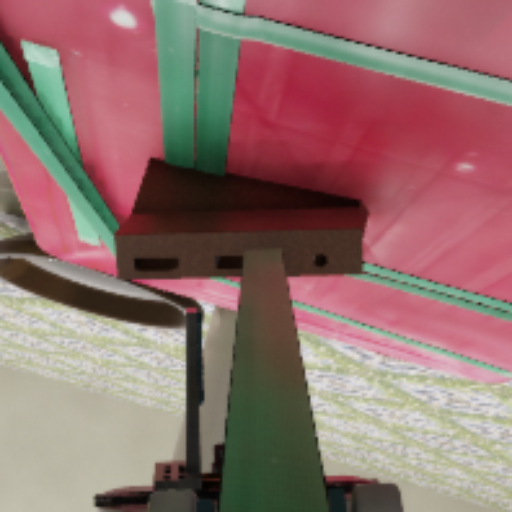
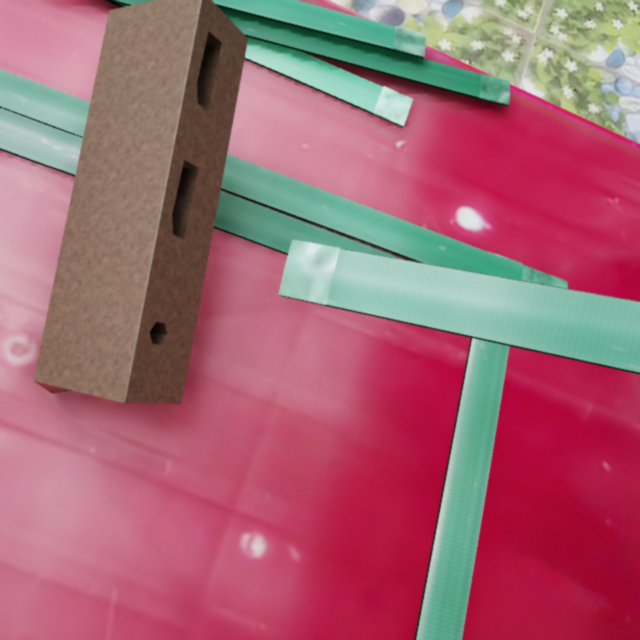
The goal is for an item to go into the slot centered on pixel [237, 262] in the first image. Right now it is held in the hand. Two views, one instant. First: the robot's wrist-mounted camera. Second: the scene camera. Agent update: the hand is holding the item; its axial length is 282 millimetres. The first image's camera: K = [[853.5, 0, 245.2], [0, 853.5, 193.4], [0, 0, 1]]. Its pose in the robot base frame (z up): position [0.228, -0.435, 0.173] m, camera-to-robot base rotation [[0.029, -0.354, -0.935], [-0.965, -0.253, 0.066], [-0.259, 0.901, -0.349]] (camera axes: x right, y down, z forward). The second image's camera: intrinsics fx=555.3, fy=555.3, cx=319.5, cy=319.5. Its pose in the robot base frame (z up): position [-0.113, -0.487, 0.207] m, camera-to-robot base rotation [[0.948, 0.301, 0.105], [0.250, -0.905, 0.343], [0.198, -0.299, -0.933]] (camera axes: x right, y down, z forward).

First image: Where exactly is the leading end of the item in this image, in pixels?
(262, 251)
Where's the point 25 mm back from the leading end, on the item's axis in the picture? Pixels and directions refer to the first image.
(263, 261)
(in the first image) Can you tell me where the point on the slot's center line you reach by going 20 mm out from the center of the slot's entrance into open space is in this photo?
(233, 277)
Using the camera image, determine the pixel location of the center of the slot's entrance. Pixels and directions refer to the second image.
(183, 199)
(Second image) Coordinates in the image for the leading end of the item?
(285, 267)
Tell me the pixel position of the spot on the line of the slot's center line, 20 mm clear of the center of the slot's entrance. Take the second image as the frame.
(243, 200)
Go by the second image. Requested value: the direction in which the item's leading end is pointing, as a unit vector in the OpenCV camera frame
[-0.92, -0.21, 0.33]
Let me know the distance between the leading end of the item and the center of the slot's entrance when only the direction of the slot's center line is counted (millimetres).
27.3
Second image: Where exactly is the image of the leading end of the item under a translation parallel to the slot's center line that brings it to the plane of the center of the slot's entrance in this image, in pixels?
(206, 261)
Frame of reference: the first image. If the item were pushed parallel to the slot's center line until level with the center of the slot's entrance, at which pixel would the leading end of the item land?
(267, 232)
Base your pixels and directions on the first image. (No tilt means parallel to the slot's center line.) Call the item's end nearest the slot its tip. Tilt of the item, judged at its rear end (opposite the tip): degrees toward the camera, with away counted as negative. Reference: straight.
9°
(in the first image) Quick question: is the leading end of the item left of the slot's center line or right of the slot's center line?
Right
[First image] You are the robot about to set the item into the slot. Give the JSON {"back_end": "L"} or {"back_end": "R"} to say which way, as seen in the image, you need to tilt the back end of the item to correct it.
{"back_end": "L"}
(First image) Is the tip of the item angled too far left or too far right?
Too far left
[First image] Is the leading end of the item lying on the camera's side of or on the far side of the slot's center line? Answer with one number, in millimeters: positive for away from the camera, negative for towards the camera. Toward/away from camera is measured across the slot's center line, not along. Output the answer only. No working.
-17.3
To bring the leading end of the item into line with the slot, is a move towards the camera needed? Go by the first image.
No
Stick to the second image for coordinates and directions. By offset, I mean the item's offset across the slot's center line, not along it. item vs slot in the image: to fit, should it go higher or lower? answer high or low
high
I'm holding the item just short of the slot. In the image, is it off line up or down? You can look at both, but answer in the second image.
down
